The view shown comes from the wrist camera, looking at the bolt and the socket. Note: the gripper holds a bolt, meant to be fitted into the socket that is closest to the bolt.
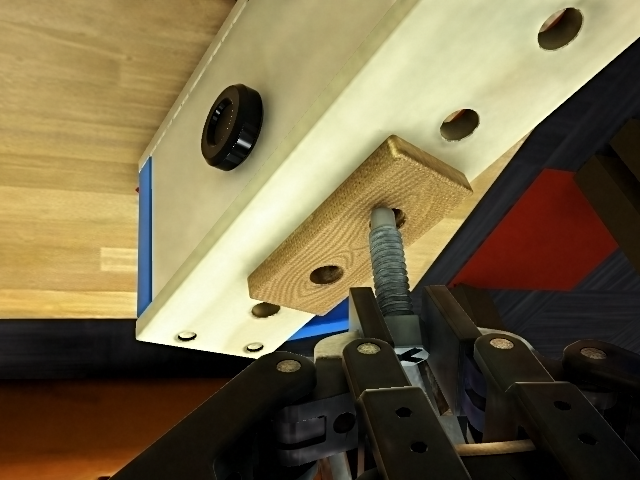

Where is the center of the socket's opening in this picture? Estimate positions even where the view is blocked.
(387, 221)
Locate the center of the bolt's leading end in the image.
(381, 213)
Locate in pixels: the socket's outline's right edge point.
(405, 215)
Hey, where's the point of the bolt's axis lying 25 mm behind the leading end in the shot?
(390, 276)
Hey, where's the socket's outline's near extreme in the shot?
(384, 210)
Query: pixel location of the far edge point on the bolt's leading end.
(384, 219)
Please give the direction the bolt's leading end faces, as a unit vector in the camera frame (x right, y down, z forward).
[-0.05, -0.85, 0.53]
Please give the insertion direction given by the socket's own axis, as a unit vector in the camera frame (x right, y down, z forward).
[-0.19, -0.77, 0.61]
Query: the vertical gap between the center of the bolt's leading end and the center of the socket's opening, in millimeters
3
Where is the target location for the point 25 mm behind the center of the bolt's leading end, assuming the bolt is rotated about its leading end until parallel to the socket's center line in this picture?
(402, 271)
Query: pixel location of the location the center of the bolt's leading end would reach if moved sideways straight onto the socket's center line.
(389, 227)
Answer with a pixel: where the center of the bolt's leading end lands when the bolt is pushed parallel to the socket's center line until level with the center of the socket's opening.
(379, 207)
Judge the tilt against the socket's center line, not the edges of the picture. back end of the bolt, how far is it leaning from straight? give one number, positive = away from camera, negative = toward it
+4°
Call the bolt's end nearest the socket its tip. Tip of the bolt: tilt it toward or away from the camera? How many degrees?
Away, 4°
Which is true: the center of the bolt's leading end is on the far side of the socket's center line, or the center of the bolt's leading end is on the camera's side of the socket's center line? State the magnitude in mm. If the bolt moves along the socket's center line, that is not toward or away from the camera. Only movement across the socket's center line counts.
9 mm to the camera's side
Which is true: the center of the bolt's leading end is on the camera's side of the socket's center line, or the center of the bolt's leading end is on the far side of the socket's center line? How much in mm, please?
9 mm to the camera's side
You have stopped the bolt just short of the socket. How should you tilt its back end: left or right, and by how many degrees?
Right, 10°
